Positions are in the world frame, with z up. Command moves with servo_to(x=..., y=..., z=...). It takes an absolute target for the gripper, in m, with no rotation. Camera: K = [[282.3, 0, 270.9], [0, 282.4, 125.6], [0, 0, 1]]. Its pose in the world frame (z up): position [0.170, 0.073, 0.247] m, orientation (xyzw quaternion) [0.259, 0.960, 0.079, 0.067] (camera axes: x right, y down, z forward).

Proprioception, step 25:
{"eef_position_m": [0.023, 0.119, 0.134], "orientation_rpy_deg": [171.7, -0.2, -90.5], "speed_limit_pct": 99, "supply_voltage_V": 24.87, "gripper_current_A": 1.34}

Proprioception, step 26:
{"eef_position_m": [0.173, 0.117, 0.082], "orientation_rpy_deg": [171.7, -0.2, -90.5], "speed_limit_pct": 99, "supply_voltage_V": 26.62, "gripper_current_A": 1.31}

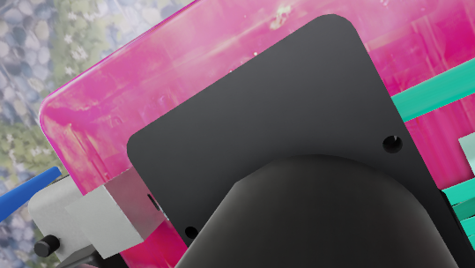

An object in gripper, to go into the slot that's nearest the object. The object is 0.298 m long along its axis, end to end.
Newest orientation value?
[171.7, -0.2, -90.5]
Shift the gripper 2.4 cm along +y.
servo_to(x=0.173, y=0.141, z=0.082)
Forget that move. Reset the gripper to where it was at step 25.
servo_to(x=0.023, y=0.119, z=0.134)
